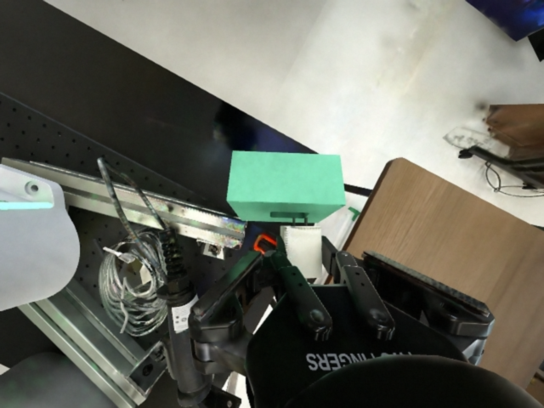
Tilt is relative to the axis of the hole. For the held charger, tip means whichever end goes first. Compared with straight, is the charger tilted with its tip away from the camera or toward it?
It's tilted with its tip toward the camera.
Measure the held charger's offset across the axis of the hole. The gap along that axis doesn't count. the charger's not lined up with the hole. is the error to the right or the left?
to the right
